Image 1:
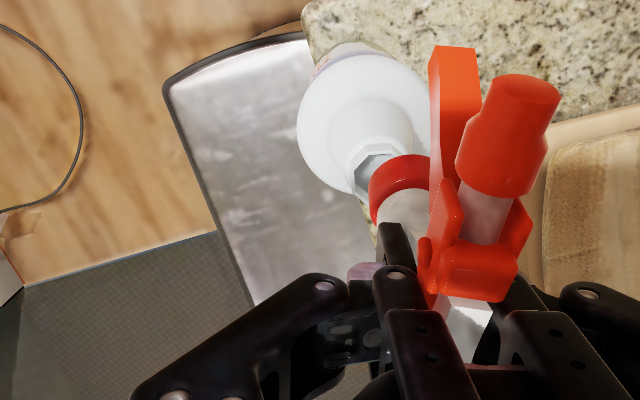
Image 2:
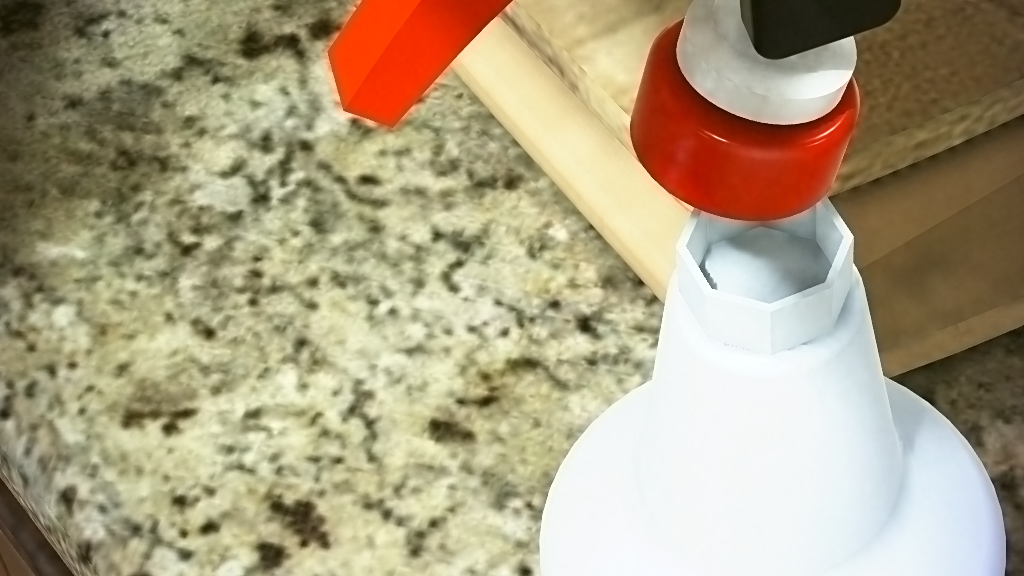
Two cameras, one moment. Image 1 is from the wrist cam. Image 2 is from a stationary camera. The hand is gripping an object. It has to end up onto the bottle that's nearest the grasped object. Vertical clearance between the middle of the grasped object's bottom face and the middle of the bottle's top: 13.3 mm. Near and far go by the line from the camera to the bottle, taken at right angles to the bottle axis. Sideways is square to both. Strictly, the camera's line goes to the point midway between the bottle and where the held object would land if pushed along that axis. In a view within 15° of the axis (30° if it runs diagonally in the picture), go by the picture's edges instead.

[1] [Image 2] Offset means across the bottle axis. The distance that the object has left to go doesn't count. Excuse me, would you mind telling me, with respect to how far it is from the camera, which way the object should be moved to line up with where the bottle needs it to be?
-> Nearer the camera
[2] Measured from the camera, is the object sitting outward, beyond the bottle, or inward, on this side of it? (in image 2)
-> Outward
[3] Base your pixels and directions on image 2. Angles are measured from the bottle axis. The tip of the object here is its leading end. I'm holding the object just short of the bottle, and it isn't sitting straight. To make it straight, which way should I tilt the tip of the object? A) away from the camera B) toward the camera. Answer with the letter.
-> A
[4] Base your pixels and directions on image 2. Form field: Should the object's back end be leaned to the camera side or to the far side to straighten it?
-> The back end should be leaned 4° to the camera side.
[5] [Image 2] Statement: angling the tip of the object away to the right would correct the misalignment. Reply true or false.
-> true
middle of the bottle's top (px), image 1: (380, 179)
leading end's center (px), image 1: (408, 188)
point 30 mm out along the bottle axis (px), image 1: (388, 206)
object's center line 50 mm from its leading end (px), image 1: (425, 279)
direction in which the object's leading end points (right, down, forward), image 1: [0.04, -0.61, 0.79]
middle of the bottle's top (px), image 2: (764, 241)
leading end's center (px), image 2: (734, 142)
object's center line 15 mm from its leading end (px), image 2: (756, 73)
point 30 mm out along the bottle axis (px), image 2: (762, 113)
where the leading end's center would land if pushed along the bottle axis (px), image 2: (735, 197)
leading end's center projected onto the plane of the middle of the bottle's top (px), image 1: (404, 177)
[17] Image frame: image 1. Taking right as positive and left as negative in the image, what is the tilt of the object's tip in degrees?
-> 6°
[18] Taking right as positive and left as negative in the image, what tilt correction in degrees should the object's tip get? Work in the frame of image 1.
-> -6°
